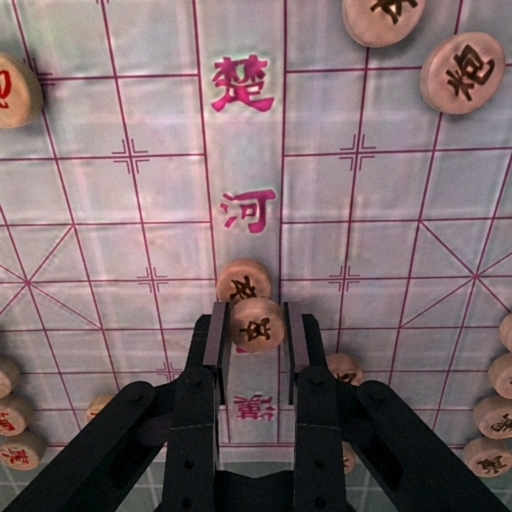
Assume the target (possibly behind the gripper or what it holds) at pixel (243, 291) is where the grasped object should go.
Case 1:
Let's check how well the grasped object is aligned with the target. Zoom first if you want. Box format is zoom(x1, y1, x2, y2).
zoom(180, 190, 340, 350)
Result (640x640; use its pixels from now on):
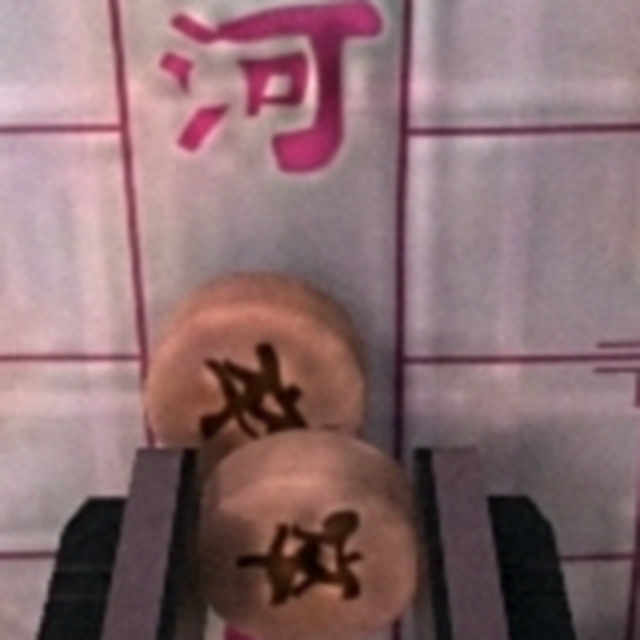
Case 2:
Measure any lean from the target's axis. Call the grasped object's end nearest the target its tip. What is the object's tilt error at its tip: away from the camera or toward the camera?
The tip is off by 5° toward the camera.
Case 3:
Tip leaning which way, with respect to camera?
Toward the camera.
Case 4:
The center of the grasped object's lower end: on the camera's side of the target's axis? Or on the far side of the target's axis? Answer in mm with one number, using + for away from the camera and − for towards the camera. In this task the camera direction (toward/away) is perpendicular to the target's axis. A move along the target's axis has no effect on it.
11.3
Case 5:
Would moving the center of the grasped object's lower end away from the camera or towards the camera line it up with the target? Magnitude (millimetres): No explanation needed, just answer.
Towards, 11.3 mm
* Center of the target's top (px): [255, 407]
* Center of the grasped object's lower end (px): [309, 510]
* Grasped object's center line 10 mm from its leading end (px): [308, 573]
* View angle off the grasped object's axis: 41 degrees
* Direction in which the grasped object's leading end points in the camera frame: [0.01, -0.53, 0.85]
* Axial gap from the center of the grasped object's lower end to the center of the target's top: 3.0 mm
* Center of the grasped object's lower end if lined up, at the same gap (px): [254, 422]
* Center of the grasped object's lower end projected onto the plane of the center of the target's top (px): [309, 494]
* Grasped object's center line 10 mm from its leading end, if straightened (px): [307, 567]
